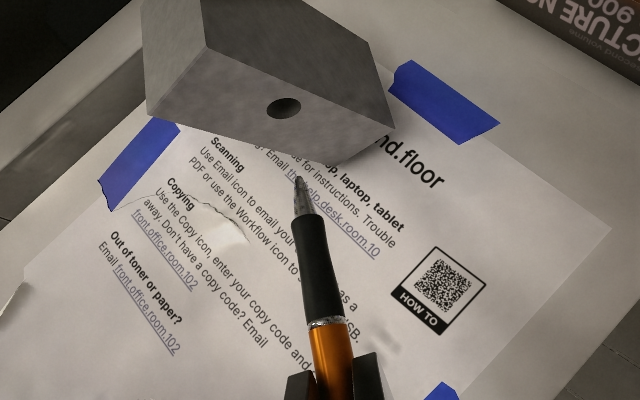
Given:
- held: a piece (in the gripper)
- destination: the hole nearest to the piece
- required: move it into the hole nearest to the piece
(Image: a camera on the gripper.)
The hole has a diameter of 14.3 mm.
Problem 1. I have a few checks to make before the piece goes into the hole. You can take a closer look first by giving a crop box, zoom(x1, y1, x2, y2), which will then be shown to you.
zoom(140, 90, 450, 400)
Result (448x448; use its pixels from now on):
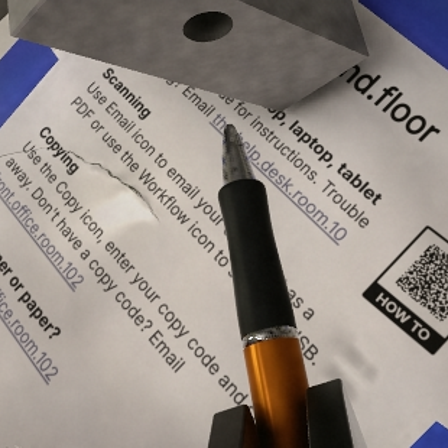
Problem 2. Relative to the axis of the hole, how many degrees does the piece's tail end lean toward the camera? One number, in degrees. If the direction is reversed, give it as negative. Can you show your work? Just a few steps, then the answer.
If it were straight, the piece would be seen about 65° from end-on
It's seen about 58° from end-on
Its tail end leans 65 - 58 = 7° toward the camera, so its leading end points away from the camera
Answer: 7
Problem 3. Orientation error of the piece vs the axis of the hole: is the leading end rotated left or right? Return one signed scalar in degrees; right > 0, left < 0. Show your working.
Leading end at (229, 126)
50 mm back along its center line: (266, 319)
If it were straight, that would be at (270, 323)
The difference has a component of 2.8 px left
At about 4.54 px/mm, that's 2.8 / 4.54 = 0.6 mm
Its tail end leans asin(0.6 / 50) = 1° that way, so its leading end points right
Answer: 1
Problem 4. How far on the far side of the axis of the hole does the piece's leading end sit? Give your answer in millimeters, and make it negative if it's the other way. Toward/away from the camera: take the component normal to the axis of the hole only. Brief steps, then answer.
Leading end at (229, 126), hole at (208, 27)
Gap along the axis ≈ 33.2 mm
Pushed straight in, it lands at (206, 19)
Its miss has a component of 8.3 px toward the camera
Scale that way ≈ 2.12 px/mm
Offset = 8.3 / 2.12 = 3.9 mm
Answer: -3.9
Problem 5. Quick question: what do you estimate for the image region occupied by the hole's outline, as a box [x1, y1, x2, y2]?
[182, 11, 233, 42]
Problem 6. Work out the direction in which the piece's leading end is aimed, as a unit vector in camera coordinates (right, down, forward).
[-0.19, -0.86, 0.47]
